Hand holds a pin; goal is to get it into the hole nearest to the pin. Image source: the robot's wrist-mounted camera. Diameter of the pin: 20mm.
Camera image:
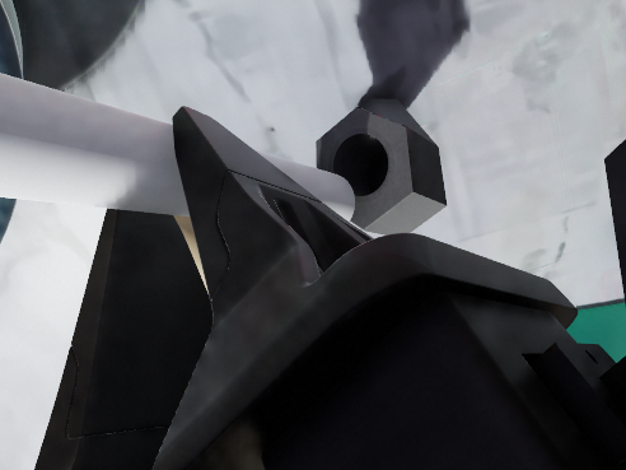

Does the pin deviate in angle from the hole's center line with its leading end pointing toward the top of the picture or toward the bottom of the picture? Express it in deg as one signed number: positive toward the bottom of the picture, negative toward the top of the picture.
-2
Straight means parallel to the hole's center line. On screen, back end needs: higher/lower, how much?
Higher, 2°
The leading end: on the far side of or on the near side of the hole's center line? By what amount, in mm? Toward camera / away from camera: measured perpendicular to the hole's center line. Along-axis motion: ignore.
Far side, 6 mm
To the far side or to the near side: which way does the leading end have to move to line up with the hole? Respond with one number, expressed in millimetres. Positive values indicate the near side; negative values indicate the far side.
6
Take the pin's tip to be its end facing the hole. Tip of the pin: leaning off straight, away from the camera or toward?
Away
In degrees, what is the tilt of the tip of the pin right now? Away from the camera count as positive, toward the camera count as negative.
+2°
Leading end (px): (331, 201)
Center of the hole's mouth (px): (359, 164)
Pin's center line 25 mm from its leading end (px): (294, 194)
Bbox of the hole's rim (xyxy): [333, 133, 388, 196]
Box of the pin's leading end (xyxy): [308, 173, 355, 231]
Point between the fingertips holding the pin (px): (163, 154)
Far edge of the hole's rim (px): (334, 156)
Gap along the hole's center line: 3 mm
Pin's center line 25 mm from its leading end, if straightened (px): (292, 191)
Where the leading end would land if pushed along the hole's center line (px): (335, 203)
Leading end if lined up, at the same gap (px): (355, 162)
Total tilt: 3°
